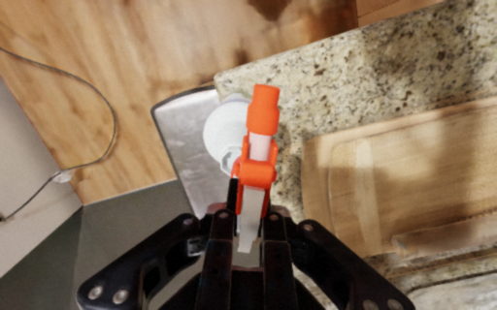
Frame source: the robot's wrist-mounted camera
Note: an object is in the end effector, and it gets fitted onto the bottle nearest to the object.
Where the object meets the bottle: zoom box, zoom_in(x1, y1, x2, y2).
zoom_in(190, 150, 300, 260)
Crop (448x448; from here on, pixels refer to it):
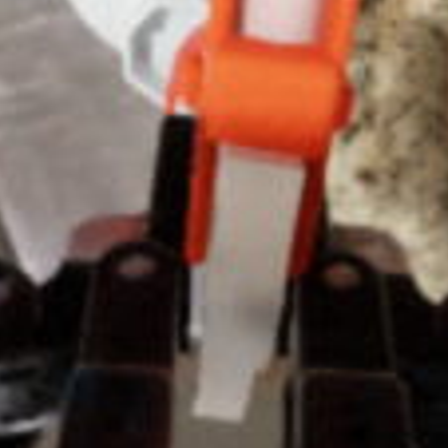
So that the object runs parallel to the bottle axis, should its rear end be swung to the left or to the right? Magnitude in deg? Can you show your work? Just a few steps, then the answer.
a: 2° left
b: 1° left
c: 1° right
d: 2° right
Leading end at (246, 81)
50 mm back along its center line: (242, 205)
If it were straight, that would be at (253, 205)
The difference has a component of 11.2 px to the left
At about 5.94 px/mm, that's 11.2 / 5.94 = 1.9 mm
Its rear end leans asin(1.9 / 50) = 2° that way, so its leading end points to the right
=> d
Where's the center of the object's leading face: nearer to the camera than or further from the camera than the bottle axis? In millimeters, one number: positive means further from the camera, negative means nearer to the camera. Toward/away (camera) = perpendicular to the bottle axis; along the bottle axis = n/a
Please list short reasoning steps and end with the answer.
Leading end at (246, 81), bottle at (181, 54)
Gap along the axis ≈ 8.0 mm
Pushed straight on, it lands at (245, 67)
Its miss has a component of 12.0 px further from the camera
Scale that way ≈ 4.11 px/mm
Offset = 12.0 / 4.11 = 2.9 mm
=> 2.9
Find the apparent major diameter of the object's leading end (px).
152
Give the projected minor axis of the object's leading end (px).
138
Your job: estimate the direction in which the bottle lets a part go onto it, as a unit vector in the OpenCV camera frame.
[-0.02, -0.36, 0.93]
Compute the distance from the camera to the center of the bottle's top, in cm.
21.6 cm
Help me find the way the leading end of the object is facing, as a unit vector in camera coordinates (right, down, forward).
[0.02, -0.36, 0.93]
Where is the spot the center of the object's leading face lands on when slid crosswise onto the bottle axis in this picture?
(179, 68)
